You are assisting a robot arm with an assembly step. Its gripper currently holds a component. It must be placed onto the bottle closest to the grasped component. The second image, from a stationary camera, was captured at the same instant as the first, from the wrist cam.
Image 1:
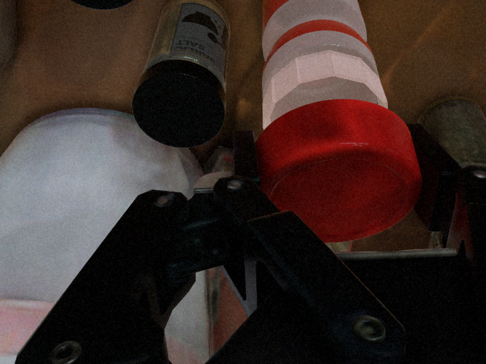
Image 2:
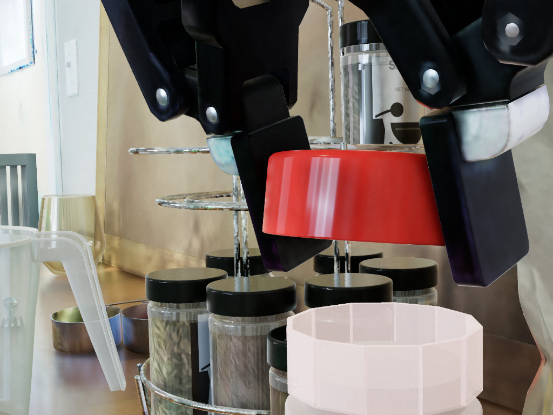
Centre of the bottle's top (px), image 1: (325, 127)
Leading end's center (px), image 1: (330, 157)
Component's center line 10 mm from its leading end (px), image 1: (333, 179)
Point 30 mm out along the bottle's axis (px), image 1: (335, 182)
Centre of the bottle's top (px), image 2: (381, 322)
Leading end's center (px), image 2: (375, 239)
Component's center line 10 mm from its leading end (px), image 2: (377, 197)
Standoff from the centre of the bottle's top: 0.021 m
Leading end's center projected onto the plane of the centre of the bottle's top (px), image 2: (376, 325)
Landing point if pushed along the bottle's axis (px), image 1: (323, 119)
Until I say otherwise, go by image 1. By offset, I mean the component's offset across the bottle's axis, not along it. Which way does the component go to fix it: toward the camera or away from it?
Away from the camera, 4 mm.
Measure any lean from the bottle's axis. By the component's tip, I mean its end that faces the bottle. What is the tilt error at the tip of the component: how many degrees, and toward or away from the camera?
7° toward the camera
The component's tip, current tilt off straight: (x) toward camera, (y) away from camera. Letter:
x
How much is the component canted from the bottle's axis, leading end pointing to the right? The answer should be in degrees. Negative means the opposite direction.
+1
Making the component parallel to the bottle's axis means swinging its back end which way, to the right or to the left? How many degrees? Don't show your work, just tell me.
Right, 1°
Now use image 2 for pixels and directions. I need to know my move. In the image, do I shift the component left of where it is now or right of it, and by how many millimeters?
Right of it, 1 mm
